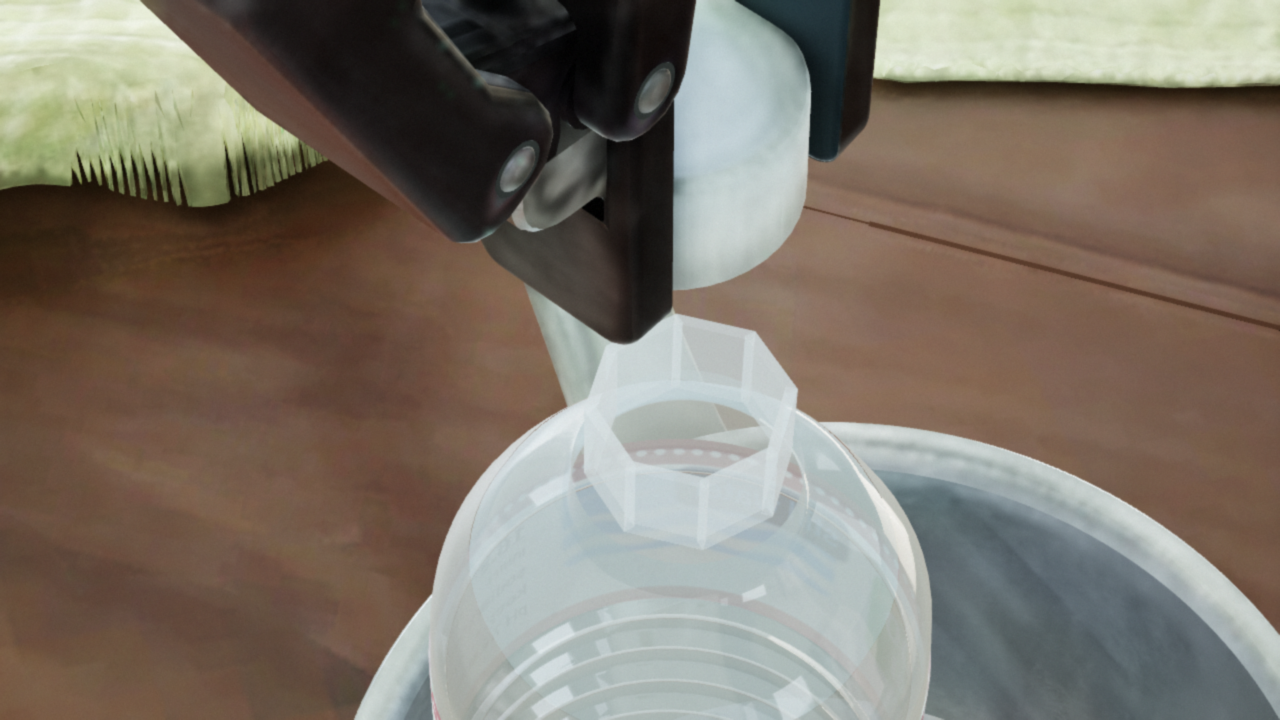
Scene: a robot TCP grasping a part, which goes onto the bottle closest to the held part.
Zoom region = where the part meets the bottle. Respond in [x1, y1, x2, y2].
[470, 60, 1110, 700]
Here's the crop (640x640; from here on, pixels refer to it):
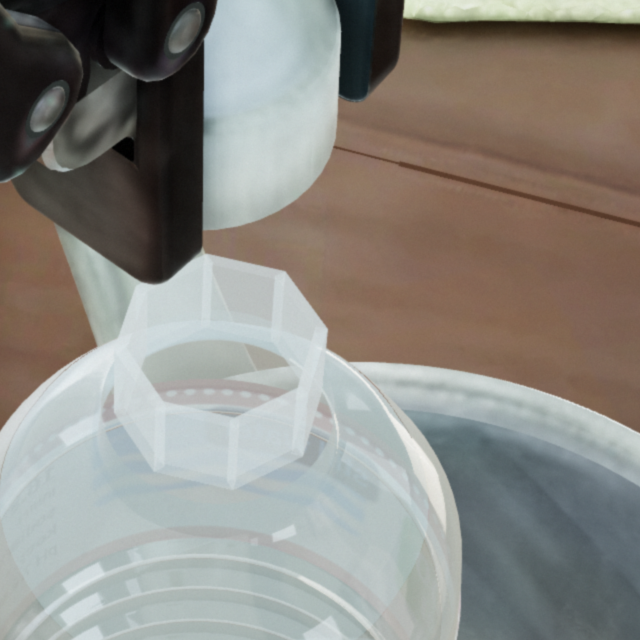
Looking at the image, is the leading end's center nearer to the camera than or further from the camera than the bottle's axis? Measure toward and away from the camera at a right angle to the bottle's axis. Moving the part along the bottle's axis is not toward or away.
Further
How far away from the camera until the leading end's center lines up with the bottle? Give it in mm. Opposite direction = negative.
-4.7
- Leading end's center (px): (197, 121)
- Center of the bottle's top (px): (220, 339)
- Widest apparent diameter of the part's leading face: 278 px
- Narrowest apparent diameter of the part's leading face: 214 px
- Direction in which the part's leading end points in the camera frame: [-0.01, 0.59, 0.81]
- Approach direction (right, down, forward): [-0.01, 0.59, 0.81]
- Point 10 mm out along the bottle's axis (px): (223, 287)
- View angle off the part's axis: 39°
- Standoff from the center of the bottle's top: 33.5 mm
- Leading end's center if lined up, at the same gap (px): (229, 157)
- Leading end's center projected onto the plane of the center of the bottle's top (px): (191, 304)
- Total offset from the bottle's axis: 5.9 mm
